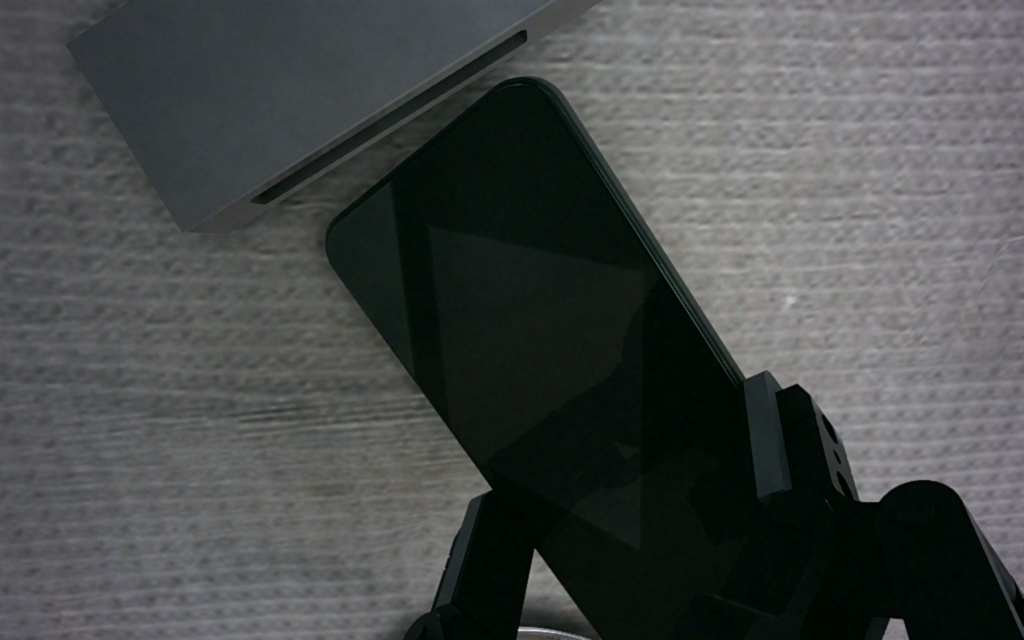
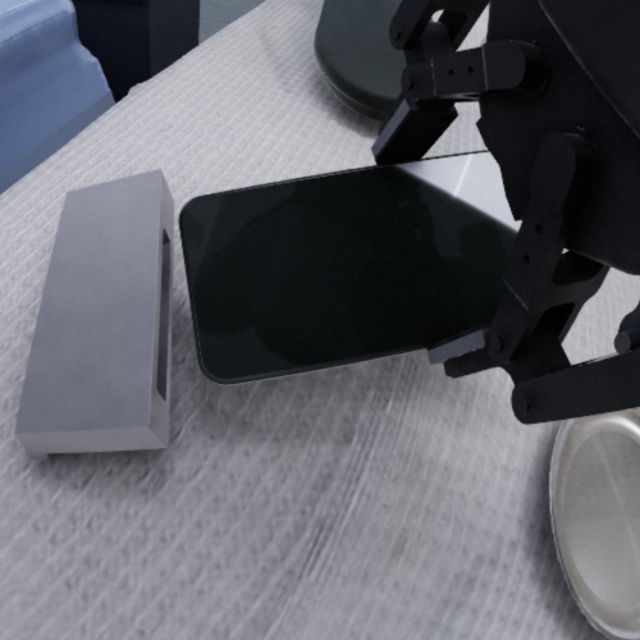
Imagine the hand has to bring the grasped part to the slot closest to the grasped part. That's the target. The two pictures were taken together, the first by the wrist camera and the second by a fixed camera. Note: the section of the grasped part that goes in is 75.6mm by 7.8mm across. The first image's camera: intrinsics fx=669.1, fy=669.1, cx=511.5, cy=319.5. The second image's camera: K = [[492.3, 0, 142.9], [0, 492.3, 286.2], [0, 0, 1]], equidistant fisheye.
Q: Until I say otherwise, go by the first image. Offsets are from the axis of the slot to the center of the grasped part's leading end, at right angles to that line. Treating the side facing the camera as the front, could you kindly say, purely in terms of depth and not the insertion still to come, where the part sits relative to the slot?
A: In front of it

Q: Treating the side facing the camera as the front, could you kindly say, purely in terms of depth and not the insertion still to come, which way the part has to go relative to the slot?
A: Toward the back

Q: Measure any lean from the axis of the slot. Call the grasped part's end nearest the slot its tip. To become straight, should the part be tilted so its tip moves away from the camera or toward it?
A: It should be tilted so its tip moves away from the camera.

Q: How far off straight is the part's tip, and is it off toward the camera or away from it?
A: 4°, toward the camera

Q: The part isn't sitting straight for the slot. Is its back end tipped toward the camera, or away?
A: Away

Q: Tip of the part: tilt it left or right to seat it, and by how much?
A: Right by 5°

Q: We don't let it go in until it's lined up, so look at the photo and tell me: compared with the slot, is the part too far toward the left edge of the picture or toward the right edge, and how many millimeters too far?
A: Toward the right edge, 0.8 mm
